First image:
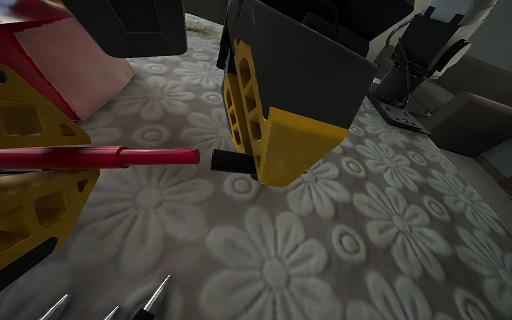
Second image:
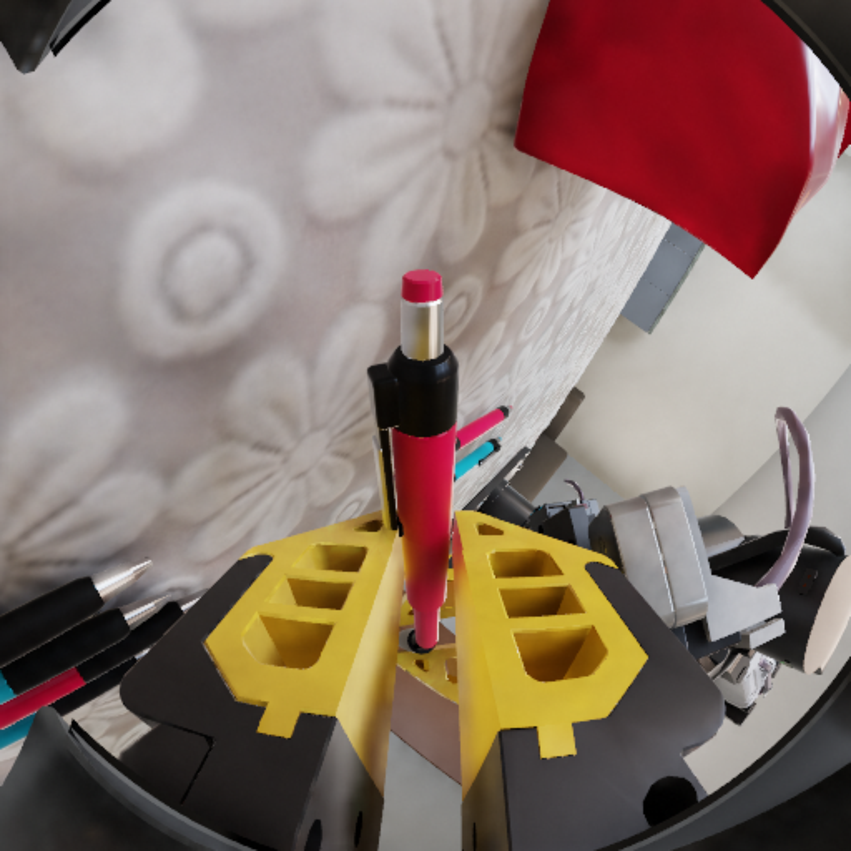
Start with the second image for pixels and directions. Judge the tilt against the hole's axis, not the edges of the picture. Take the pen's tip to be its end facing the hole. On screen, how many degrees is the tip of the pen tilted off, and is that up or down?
20°, down
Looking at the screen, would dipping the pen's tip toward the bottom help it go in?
No
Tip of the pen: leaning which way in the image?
Right
